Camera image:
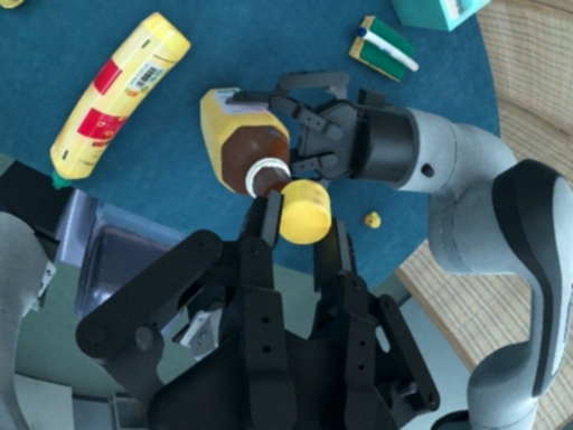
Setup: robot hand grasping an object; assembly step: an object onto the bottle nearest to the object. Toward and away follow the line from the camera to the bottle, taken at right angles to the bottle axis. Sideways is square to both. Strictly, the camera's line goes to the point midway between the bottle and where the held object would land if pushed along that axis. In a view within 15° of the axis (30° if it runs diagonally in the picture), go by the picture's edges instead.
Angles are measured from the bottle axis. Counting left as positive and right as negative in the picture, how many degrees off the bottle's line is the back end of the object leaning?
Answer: 22°
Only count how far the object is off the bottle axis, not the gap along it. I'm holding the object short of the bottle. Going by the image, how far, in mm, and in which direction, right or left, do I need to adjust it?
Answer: 9.3 mm, left
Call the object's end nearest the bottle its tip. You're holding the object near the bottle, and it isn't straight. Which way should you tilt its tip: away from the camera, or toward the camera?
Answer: toward
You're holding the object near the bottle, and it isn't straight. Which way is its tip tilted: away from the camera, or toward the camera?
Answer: away
